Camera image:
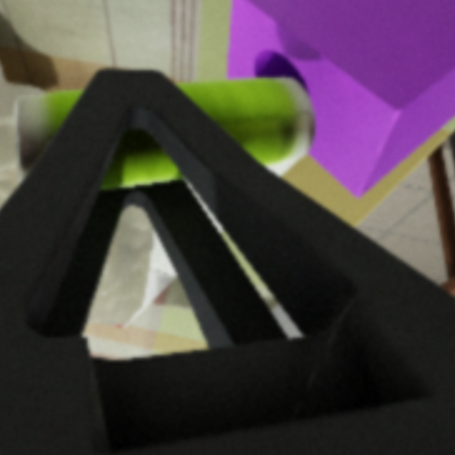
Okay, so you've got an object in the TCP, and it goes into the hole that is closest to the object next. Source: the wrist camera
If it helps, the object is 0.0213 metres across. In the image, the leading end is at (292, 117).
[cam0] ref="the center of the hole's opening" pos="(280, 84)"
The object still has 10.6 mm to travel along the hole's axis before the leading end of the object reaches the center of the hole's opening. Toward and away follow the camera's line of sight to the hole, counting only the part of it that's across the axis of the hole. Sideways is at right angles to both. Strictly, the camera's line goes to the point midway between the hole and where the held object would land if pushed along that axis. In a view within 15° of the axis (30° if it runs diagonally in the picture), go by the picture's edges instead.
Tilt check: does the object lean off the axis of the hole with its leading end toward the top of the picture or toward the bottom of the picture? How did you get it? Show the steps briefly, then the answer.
Leading end at (292, 117)
50 mm back along its center line: (93, 139)
If it were straight, that would be at (121, 235)
The difference has a component of 95.9 px toward the top of the picture
At about 4.81 px/mm, that's 95.9 / 4.81 = 19.9 mm
Its tail end leans asin(19.9 / 50) = 23° that way, so its leading end points toward the bottom of the picture
Answer: Down

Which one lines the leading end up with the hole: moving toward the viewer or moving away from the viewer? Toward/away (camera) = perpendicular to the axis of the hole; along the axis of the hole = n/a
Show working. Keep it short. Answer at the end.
Leading end at (292, 117), hole at (280, 84)
Gap along the axis ≈ 10.6 mm
Pushed straight in, it lands at (321, 98)
Its miss has a component of 25.3 px toward the viewer
Scale that way ≈ 2.05 px/mm
Offset = 25.3 / 2.05 = 12.3 mm
Answer: Away

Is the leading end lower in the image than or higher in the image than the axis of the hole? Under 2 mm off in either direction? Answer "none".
Lower

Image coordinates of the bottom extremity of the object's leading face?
(303, 158)

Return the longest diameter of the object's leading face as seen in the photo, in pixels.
83

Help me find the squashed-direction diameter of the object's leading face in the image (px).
46

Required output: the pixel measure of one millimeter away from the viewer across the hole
1.9
